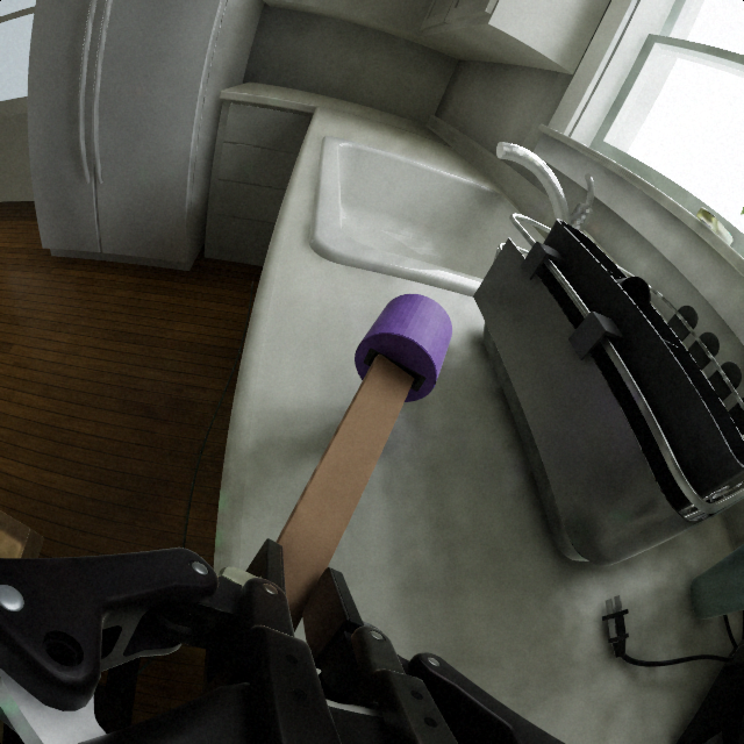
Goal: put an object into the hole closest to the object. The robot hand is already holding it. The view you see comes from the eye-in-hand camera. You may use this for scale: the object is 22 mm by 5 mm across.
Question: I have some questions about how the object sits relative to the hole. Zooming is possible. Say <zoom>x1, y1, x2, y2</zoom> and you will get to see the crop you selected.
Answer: <zoom>290, 280, 500, 490</zoom>
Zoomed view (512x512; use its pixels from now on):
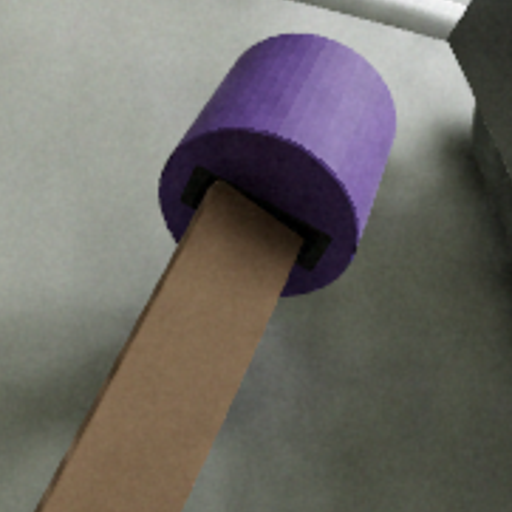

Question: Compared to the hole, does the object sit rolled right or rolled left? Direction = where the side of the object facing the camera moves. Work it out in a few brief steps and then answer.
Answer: Across its leading end, its midline runs from (214, 182) to (298, 243)
Matched to the hole, that would run from (209, 189) to (304, 238)
So it's rolled about 14° right
Answer: Right

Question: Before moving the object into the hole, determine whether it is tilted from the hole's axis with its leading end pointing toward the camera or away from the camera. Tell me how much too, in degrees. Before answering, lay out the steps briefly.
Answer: Leading end at (256, 213)
50 mm back along its center line: (154, 421)
If it were straight, that would be at (164, 392)
The difference has a component of 35.5 px away from the camera
At about 3.25 px/mm, that's 35.5 / 3.25 = 10.9 mm
Its rear end leans asin(10.9 / 50) = 13° that way, so its leading end points toward the camera
Answer: Toward, 13°

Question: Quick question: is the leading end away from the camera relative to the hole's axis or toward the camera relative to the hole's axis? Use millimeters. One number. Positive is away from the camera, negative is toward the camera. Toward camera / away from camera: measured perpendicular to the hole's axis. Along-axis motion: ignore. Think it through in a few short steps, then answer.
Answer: Leading end at (256, 213), hole at (255, 219)
Gap along the axis ≈ 1.4 mm
Pushed straight in, it lands at (259, 209)
Its miss has a component of 10.1 px toward the camera
Scale that way ≈ 3.6 px/mm
Offset = 10.1 / 3.6 = 2.8 mm
Answer: -2.8

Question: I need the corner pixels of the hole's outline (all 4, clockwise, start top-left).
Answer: (205, 172), (321, 234), (302, 263), (191, 204)

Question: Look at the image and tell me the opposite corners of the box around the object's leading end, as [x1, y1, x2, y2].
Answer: [208, 177, 305, 248]
